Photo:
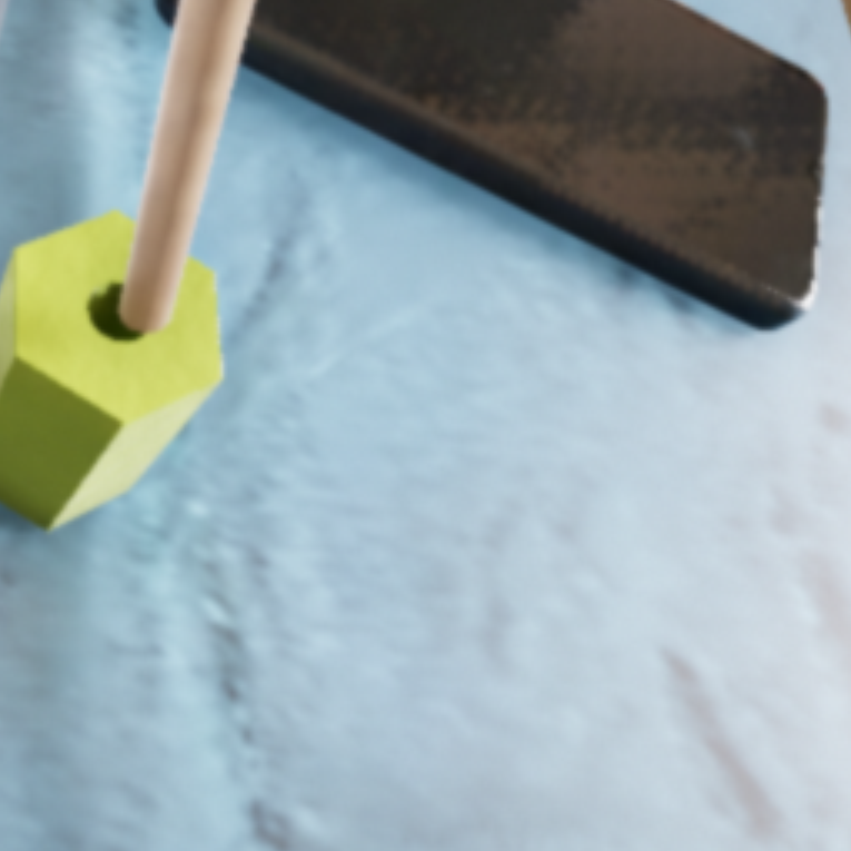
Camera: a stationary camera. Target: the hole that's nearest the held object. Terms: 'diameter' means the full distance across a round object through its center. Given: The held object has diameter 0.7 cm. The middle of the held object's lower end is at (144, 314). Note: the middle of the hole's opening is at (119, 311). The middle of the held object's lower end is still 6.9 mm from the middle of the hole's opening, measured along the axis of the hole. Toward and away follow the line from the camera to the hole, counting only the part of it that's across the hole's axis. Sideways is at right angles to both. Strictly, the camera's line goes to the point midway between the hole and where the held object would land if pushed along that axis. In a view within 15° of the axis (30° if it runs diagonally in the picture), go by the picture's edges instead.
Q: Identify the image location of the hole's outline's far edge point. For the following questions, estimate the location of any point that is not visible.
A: (134, 287)
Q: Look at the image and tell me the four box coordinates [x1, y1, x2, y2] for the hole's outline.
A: [86, 282, 152, 341]
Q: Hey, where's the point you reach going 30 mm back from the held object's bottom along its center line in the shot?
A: (183, 142)
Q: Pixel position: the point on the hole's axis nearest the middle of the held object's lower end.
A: (134, 286)
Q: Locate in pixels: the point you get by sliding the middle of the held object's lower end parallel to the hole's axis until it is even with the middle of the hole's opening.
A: (129, 338)
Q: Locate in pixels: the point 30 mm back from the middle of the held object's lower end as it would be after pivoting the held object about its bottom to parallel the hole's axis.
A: (227, 180)
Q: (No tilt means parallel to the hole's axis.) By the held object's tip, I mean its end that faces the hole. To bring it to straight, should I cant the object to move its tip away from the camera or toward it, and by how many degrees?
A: Tip away from the camera, 4°
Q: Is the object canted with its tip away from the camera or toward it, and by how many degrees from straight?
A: Tip toward the camera, 4°
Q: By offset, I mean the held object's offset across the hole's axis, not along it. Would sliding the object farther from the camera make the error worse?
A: No
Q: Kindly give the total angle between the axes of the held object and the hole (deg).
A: 12 degrees
